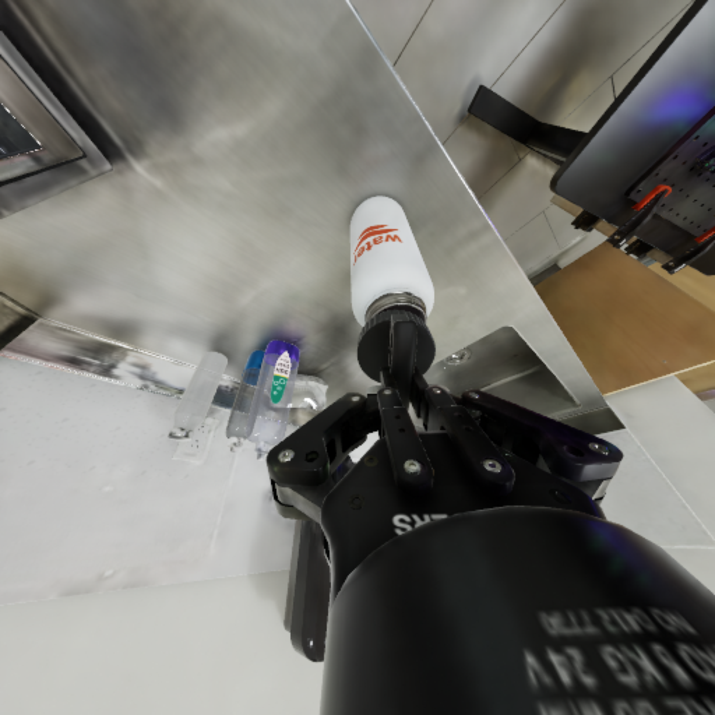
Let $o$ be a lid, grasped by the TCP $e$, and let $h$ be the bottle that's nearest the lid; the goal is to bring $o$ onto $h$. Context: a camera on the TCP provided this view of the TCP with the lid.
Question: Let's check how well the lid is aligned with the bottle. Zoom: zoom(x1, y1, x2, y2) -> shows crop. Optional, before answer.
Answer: zoom(280, 270, 450, 440)
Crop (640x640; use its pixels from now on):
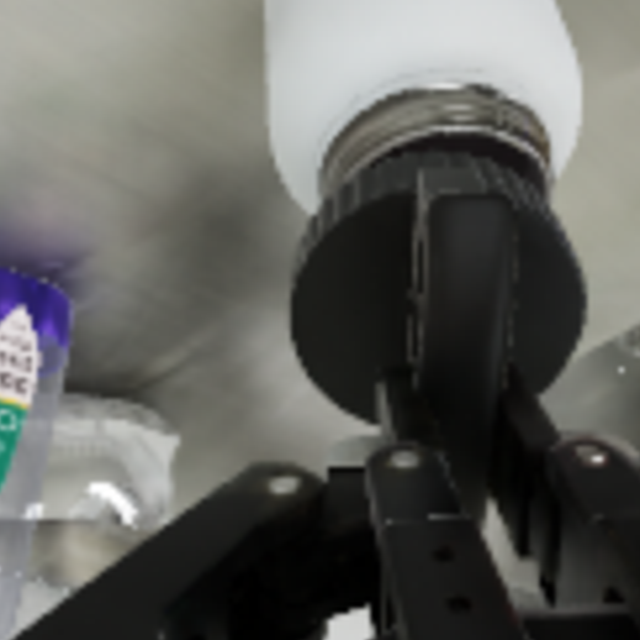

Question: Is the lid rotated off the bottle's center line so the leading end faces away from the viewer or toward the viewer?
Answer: Away

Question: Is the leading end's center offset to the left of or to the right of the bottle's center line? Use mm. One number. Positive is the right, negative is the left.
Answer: -6.1

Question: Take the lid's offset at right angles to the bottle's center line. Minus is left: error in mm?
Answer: -6.1 mm
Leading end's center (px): (428, 280)
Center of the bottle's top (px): (440, 216)
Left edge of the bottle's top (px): (331, 238)
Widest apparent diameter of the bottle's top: 227 px
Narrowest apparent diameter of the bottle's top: 155 px
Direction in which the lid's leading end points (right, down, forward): [0.05, -0.53, 0.85]
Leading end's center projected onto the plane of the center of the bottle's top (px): (417, 219)
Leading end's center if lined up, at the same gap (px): (452, 276)
